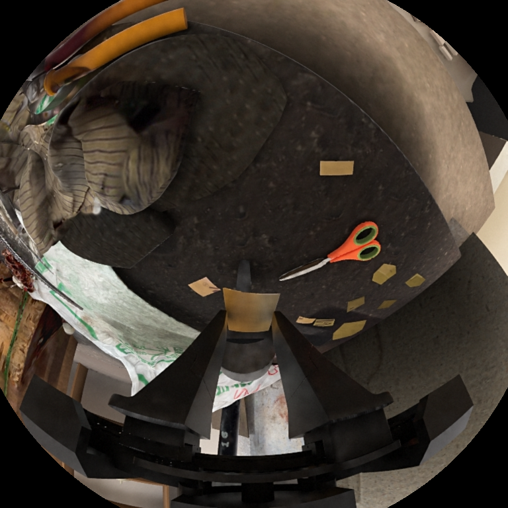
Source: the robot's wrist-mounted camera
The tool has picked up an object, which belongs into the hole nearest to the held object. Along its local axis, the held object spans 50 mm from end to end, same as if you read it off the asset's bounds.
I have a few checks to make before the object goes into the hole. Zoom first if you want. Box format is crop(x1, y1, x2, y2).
crop(190, 270, 290, 370)
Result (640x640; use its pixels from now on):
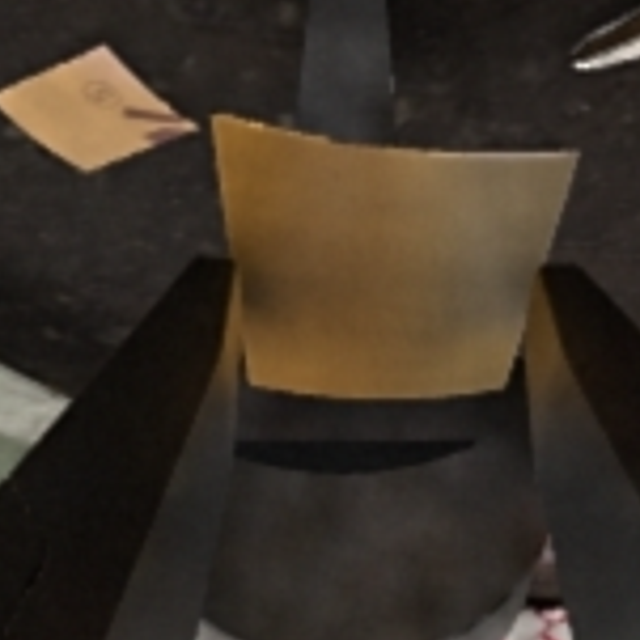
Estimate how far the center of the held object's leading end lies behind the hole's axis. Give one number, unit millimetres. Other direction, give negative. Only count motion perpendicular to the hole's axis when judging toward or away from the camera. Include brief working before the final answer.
Leading end at (377, 394), hole at (340, 457)
Gap along the axis ≈ 9.2 mm
Pushed straight in, it lands at (378, 426)
Its miss has a component of 28.8 px away from the viewer
Scale that way ≈ 7.97 px/mm
Offset = 28.8 / 7.97 = 3.6 mm
Answer: 3.6
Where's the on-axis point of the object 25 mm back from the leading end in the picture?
(375, 284)
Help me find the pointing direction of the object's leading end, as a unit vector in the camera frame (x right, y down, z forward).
[-0.01, 0.73, 0.69]
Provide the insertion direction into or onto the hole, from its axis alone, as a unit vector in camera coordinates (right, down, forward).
[-0.01, 0.72, 0.69]
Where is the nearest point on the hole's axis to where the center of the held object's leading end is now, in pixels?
(337, 427)
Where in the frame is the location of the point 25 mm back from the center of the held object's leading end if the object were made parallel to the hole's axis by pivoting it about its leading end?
(374, 284)
